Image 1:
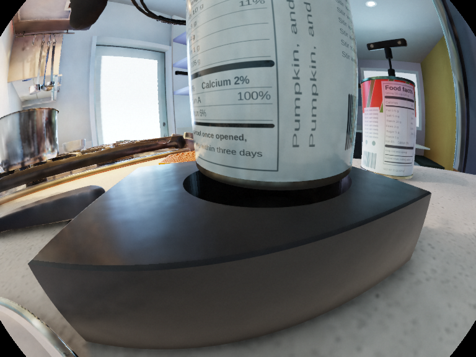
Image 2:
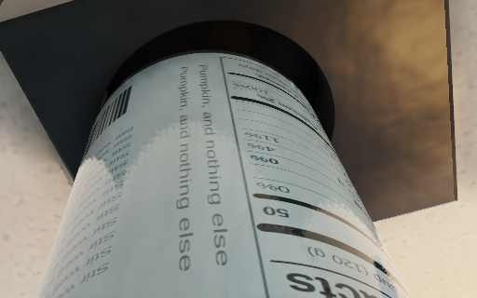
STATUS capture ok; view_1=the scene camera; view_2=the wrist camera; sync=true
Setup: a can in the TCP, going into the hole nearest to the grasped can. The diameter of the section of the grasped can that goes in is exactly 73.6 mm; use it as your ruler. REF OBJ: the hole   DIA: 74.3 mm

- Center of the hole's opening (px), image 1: (267, 173)
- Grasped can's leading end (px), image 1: (274, 156)
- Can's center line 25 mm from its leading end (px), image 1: (273, 103)
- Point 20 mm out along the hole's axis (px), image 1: (265, 128)
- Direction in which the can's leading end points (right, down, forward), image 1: [0.05, 0.92, 0.40]
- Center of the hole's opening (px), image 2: (219, 131)
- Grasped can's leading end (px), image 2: (207, 163)
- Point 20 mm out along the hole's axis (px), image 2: (224, 169)
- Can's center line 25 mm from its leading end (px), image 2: (211, 205)
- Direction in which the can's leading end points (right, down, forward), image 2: [-0.09, -0.45, 0.89]
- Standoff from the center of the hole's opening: 6.7 mm
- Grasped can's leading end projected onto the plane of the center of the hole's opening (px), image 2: (206, 150)
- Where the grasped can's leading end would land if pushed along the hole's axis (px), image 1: (274, 169)
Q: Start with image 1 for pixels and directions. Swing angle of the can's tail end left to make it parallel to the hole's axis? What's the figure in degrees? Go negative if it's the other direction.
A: 1.8
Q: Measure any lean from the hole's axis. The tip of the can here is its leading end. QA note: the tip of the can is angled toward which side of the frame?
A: Left
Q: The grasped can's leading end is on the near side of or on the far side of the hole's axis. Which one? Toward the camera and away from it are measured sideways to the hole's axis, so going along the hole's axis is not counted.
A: Far side
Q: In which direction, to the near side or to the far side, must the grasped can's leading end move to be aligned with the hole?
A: Near side
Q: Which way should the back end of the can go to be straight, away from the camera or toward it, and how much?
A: Away from the camera, 7.9 degrees.
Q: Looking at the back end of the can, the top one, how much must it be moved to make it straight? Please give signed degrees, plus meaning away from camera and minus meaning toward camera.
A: +7.9°
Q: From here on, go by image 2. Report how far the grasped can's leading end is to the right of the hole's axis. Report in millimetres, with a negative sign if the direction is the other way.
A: -4.8
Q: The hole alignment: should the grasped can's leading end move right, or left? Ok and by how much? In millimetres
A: 4.8 mm right
